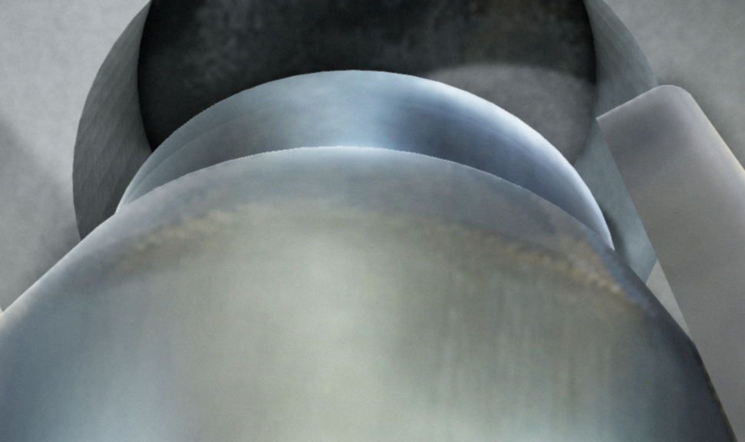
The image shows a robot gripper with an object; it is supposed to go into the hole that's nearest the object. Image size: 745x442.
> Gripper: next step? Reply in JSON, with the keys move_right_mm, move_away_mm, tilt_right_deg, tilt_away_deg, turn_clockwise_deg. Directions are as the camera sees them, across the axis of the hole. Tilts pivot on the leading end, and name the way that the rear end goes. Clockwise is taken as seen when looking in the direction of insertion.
{"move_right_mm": 1.8, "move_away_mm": -8.2, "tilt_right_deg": 3, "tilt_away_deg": 1, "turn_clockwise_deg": 0}
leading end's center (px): [358, 311]
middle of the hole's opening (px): [373, 220]
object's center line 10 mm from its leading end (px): [352, 383]
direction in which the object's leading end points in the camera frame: [0.05, -0.49, 0.87]
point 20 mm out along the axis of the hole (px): [382, 365]
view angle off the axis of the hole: 30°
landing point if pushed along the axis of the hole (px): [357, 295]
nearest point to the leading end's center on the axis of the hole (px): [374, 235]
